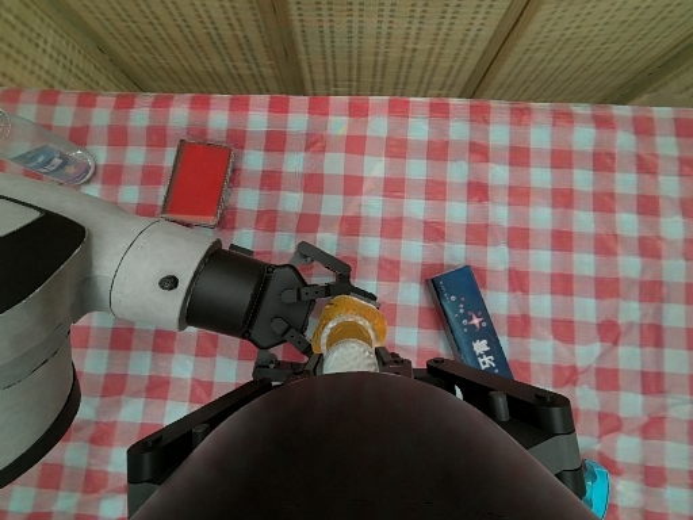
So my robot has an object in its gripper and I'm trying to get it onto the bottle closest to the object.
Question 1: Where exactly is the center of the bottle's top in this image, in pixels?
(349, 347)
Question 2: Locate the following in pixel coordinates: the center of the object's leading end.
(350, 365)
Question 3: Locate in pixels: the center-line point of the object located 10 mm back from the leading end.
(350, 370)
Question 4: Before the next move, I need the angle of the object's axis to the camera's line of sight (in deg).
20
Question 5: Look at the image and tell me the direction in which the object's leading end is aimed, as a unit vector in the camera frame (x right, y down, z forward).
[0.00, 0.04, 1.00]
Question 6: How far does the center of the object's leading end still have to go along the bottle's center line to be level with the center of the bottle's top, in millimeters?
Can't tell exactly from nearly end-on: about 0 to 17 mm. A look from the side would help.
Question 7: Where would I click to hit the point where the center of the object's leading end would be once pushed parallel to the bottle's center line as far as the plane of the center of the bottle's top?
(350, 364)
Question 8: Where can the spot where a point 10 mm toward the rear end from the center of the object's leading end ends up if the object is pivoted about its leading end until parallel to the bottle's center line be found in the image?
(350, 369)
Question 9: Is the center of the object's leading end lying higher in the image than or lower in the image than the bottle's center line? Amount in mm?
11 mm lower
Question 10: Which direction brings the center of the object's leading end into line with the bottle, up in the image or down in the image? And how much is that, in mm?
11 mm up
